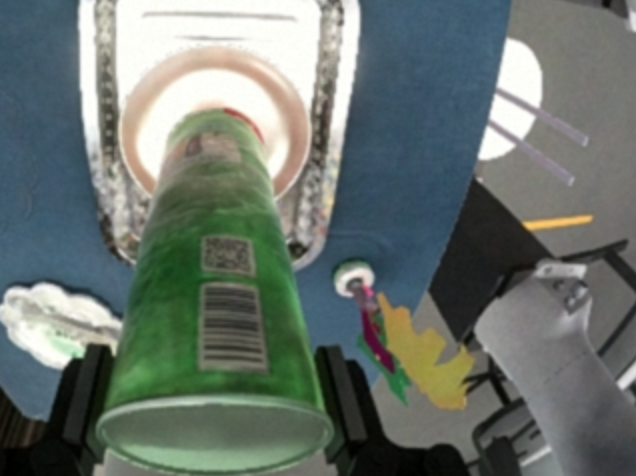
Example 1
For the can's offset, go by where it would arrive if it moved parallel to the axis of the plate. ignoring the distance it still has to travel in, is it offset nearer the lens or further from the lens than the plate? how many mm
further from the lens, 7.6 mm
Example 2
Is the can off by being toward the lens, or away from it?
Away from the lens, 7.6 mm.
